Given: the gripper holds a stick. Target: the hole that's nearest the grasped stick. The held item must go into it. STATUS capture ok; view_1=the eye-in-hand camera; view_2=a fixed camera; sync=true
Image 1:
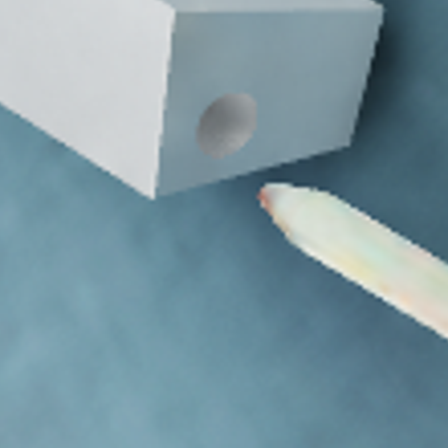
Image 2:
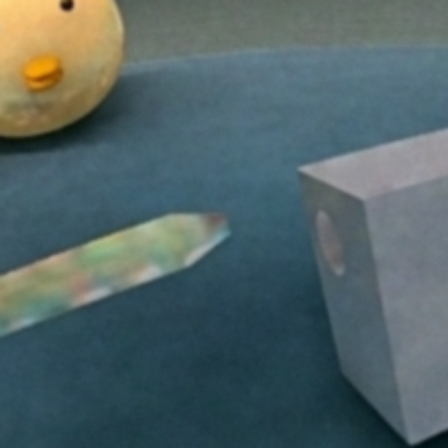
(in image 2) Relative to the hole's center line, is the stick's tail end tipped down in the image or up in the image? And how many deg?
1° down
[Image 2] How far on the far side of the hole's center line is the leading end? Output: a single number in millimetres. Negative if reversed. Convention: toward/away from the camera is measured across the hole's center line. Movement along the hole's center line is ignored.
-2.5
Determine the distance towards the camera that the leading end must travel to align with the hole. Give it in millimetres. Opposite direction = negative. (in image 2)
-2.5
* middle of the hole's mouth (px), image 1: x=228, y=125
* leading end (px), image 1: x=266, y=191
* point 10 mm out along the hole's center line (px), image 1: x=266, y=148
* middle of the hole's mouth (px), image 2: x=329, y=243
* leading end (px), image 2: x=228, y=223
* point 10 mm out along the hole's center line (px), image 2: x=288, y=256
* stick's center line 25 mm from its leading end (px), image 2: x=117, y=262
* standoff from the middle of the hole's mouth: 21.1 mm
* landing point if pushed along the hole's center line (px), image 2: x=319, y=196
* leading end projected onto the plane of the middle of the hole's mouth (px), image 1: x=180, y=138
